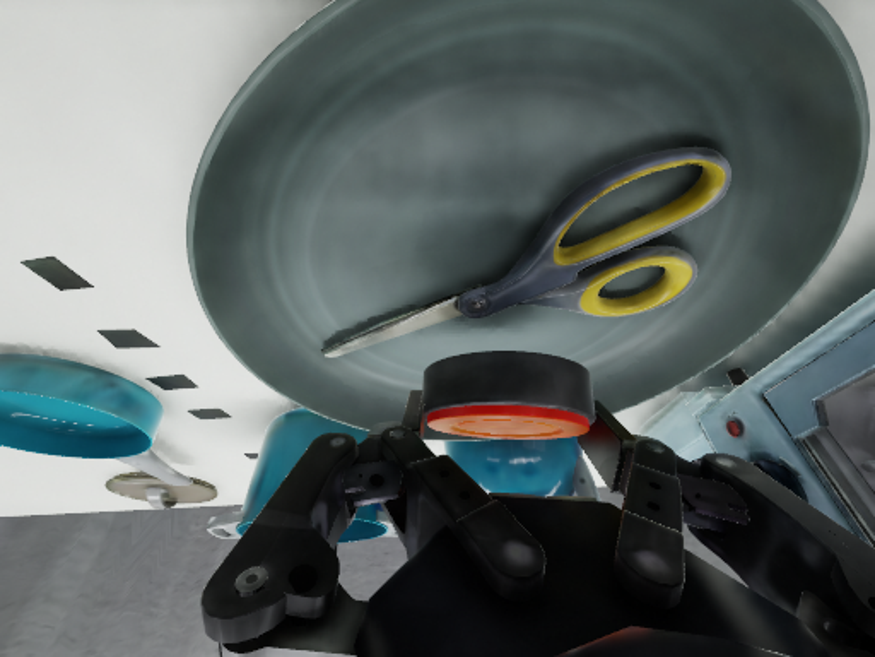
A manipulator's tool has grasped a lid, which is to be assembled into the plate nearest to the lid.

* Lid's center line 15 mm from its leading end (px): [504, 410]
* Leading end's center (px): [504, 377]

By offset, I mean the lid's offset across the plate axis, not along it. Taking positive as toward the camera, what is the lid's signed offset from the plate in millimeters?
-10.5 mm

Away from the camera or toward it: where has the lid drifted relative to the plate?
Away from it
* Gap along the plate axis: 15.4 mm

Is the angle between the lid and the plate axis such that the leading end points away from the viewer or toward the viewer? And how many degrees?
Toward, 14°

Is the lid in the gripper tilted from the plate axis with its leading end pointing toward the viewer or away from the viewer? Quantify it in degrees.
Toward, 14°
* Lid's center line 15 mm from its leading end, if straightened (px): [509, 407]
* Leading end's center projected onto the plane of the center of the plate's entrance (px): [498, 349]

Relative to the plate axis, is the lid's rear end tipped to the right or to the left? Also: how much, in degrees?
Left, 9°

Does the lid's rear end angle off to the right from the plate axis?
No
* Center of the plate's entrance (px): [502, 335]
